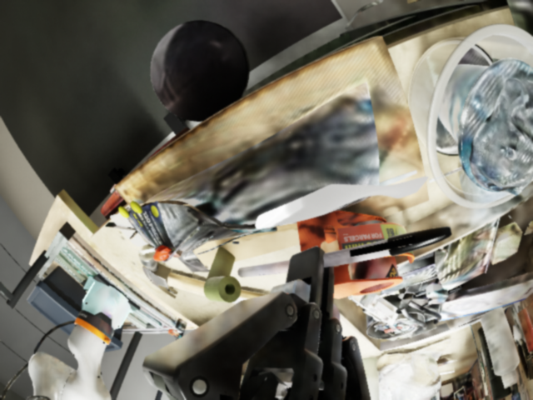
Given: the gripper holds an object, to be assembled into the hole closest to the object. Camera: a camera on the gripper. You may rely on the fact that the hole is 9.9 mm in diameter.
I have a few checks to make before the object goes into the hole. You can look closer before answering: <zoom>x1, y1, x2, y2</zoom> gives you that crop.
<zoom>190, 250, 290, 350</zoom>
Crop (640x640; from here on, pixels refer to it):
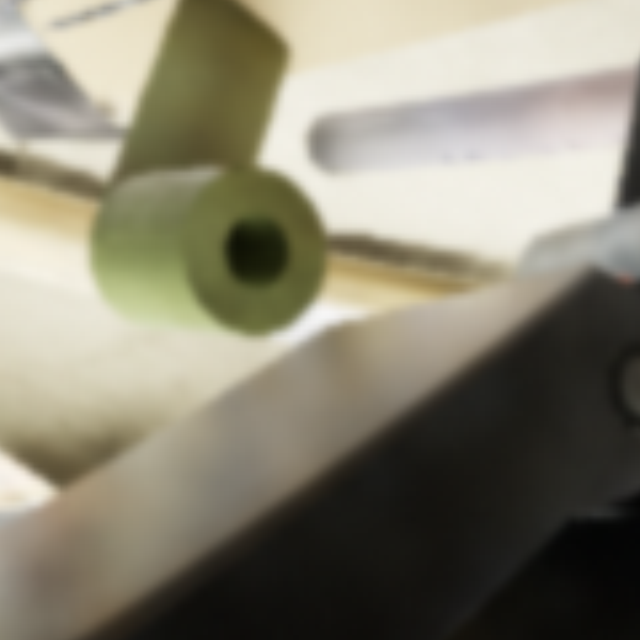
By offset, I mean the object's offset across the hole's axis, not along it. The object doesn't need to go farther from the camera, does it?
No, it doesn't.
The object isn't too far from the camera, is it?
Yes, it is.
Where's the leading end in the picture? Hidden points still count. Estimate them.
(329, 143)
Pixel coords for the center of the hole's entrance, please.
(257, 251)
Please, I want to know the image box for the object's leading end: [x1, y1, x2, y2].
[303, 112, 355, 175]
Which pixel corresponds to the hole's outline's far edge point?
(288, 248)
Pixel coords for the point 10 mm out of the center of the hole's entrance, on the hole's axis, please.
(300, 250)
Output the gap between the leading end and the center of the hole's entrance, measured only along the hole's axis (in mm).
12.0
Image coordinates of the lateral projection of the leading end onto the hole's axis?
(309, 250)
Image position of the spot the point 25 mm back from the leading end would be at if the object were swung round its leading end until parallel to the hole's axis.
(455, 128)
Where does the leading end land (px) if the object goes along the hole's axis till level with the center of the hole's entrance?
(277, 149)
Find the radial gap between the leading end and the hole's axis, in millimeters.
14.1
